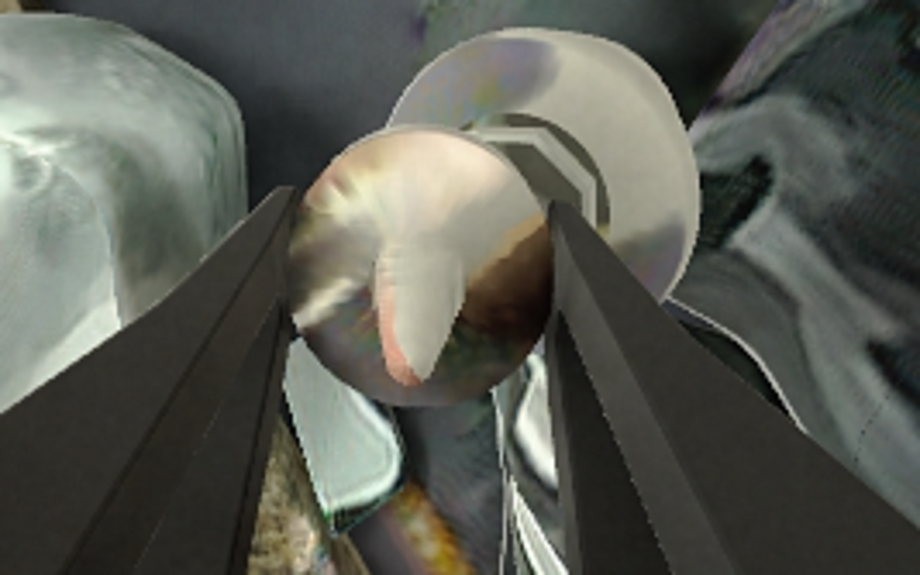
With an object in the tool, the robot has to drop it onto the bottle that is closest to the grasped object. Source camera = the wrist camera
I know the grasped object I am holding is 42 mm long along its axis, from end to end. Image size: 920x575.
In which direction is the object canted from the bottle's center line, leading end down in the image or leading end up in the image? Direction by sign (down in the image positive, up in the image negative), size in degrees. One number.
-0.7

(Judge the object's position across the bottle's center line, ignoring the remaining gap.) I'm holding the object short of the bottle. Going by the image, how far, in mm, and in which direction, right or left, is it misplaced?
9.6 mm, left

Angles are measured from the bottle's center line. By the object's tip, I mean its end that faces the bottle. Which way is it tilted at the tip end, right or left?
left

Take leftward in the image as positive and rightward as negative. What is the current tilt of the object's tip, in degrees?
14.9°
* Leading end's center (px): [421, 243]
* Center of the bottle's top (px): [501, 221]
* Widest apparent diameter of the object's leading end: 245 px
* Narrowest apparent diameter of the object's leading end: 240 px
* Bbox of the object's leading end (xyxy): [302, 123, 542, 365]
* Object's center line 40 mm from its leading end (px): [410, 358]
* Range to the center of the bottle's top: 13.1 cm
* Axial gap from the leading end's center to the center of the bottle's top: 14.9 mm
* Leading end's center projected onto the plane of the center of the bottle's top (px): [446, 221]
